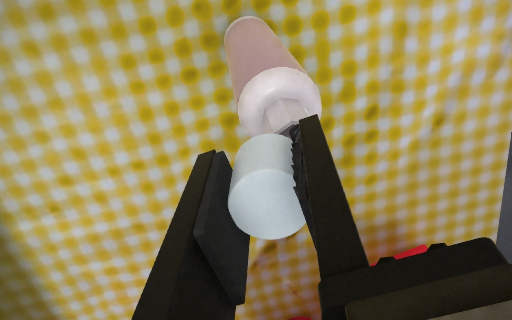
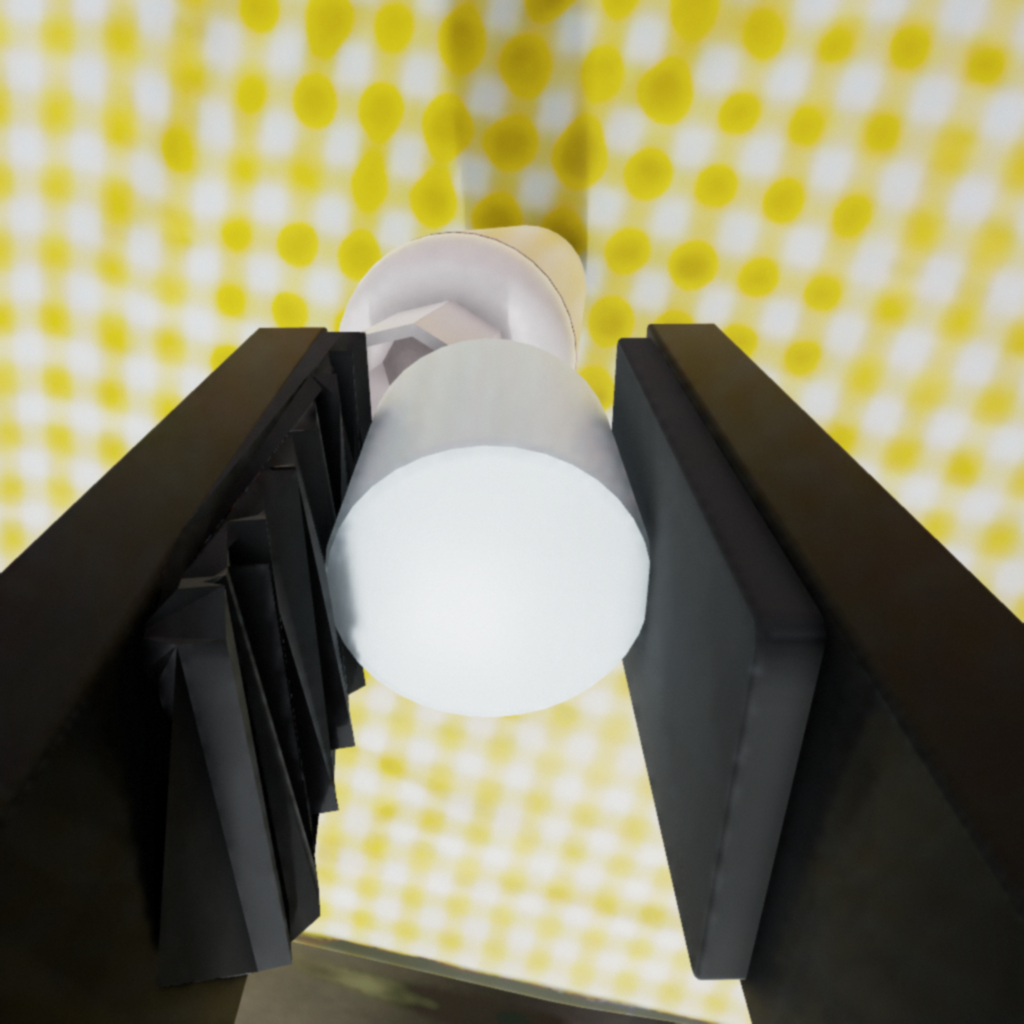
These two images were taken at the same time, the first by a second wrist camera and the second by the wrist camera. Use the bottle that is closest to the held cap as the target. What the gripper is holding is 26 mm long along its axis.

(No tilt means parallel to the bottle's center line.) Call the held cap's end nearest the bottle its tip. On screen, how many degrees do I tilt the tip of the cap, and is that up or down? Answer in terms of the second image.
7°, down

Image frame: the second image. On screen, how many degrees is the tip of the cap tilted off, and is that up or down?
7°, up

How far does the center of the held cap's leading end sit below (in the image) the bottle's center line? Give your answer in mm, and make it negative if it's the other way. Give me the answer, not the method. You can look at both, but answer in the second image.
2.0

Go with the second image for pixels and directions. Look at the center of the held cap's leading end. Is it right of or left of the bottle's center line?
right

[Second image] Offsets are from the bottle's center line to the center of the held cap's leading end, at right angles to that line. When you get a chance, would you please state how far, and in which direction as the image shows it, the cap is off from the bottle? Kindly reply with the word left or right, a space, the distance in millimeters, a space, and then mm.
right 11.8 mm
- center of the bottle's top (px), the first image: (296, 144)
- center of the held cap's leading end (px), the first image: (270, 166)
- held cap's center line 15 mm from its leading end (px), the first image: (269, 188)
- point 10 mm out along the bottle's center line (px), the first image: (302, 157)
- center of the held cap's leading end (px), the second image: (490, 457)
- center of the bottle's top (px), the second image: (403, 412)
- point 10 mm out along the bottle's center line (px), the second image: (381, 436)
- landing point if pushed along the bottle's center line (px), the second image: (502, 431)
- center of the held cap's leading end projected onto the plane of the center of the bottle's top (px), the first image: (265, 152)

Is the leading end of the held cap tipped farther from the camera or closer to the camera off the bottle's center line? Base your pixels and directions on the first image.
farther

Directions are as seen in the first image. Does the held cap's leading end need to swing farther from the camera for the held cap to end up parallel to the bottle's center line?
no
